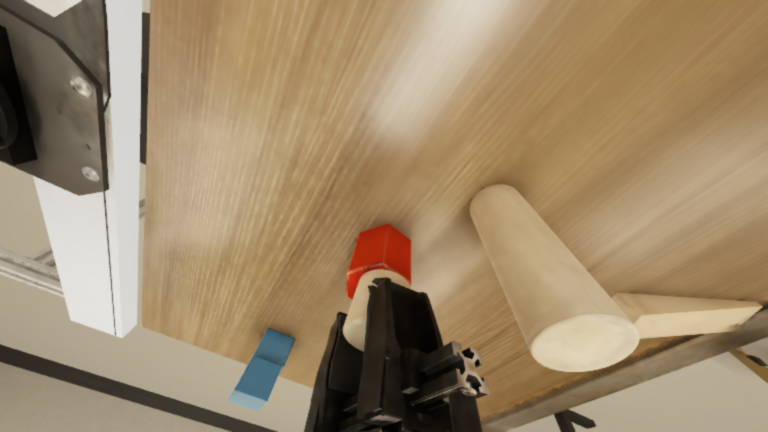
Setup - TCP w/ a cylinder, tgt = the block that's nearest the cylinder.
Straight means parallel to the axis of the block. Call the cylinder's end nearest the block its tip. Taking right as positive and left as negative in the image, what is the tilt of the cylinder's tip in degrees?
4.9°
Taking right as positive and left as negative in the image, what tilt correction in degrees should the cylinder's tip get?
-4.9°
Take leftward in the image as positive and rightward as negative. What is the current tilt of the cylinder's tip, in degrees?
-4.9°
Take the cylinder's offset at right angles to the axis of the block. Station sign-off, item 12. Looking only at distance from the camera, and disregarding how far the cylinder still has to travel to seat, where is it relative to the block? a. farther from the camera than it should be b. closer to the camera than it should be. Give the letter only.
b
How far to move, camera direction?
9.1 mm away from the camera.
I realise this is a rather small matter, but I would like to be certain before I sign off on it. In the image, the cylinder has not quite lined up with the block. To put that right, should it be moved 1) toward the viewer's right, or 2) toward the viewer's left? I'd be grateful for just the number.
2
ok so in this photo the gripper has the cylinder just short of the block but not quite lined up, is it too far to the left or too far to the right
too far to the right
